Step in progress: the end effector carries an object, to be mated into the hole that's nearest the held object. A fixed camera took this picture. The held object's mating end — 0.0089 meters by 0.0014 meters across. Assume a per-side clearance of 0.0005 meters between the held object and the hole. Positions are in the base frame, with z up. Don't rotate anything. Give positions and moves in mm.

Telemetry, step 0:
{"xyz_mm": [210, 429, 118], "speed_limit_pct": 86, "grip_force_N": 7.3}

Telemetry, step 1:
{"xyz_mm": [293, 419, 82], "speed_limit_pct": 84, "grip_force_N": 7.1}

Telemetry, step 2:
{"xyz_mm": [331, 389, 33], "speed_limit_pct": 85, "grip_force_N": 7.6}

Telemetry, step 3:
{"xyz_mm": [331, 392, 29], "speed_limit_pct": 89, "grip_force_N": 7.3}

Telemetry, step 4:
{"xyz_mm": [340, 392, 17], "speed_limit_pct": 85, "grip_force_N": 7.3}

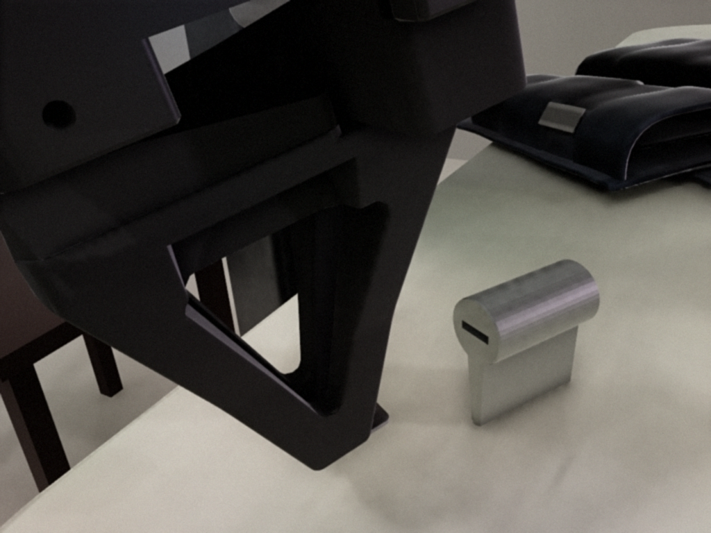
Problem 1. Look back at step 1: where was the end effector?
[293, 419, 82]

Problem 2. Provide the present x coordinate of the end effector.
340 mm
